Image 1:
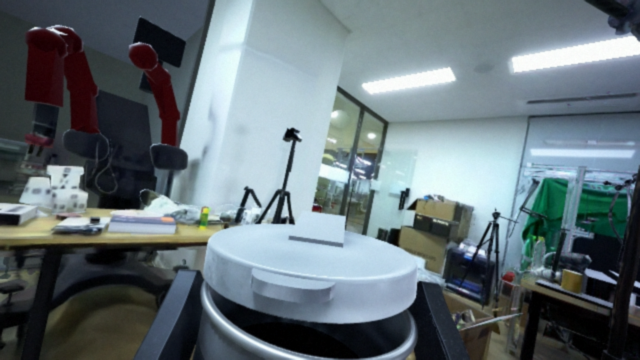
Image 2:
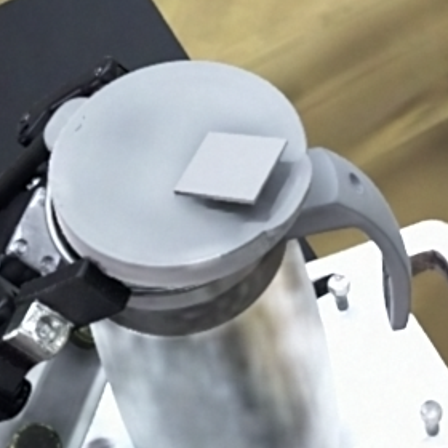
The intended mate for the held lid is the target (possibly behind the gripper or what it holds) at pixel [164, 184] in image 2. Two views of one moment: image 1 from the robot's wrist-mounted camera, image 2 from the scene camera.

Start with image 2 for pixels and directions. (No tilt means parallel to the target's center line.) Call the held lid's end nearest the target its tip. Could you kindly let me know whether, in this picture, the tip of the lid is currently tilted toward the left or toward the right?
The tip is tilted toward the left.
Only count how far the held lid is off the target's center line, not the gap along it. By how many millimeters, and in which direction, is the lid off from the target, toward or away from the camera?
3 mm toward the camera
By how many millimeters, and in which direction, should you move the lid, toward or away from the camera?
3 mm away from the camera
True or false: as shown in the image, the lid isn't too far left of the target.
True
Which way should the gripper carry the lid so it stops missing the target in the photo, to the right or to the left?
It should carry it to the left.
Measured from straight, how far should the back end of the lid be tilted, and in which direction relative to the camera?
4°, toward the camera
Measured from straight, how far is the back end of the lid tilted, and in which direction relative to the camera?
4°, away from the camera
